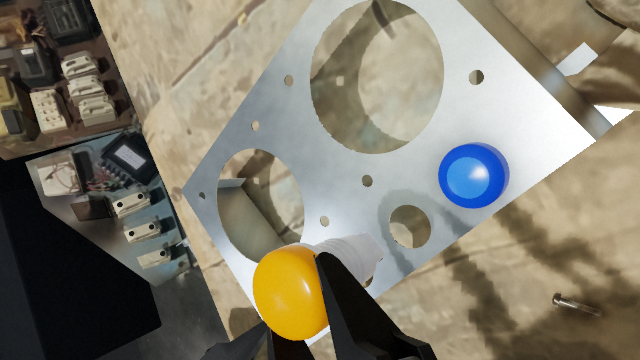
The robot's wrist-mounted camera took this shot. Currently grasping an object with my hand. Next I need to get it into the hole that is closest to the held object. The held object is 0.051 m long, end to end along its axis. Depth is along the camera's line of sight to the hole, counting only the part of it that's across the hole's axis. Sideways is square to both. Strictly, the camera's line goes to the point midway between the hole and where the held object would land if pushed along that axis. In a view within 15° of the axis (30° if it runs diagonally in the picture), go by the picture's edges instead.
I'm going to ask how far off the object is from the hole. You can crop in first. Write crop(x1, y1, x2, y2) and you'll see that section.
crop(240, 140, 460, 360)
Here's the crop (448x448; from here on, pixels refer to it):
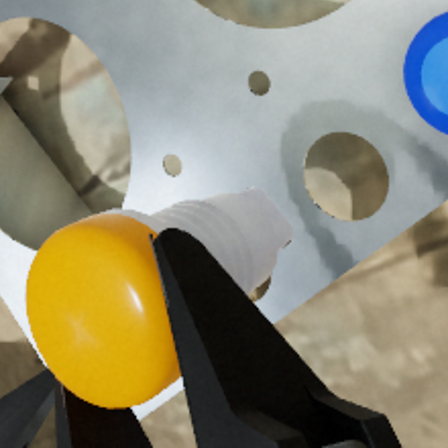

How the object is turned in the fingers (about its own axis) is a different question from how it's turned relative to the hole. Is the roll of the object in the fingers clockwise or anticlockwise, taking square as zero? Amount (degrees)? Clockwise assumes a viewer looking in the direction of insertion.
Clockwise, 1 degree

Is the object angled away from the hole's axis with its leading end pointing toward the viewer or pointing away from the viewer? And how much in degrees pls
0 degrees

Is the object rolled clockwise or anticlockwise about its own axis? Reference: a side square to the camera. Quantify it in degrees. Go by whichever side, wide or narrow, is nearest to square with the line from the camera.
Anticlockwise, 11 degrees

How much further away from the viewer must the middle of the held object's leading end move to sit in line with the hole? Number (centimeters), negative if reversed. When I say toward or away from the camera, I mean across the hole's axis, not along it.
0.50

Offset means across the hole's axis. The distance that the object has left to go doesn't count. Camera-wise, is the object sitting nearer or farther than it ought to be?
nearer
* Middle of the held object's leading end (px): (258, 227)
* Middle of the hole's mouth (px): (344, 176)
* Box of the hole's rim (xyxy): [302, 131, 388, 221]
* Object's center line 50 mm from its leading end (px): (82, 325)
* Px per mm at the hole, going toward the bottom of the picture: 4.4
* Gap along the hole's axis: 4.95 cm
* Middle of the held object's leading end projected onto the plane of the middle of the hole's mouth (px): (360, 165)
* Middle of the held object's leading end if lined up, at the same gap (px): (240, 240)
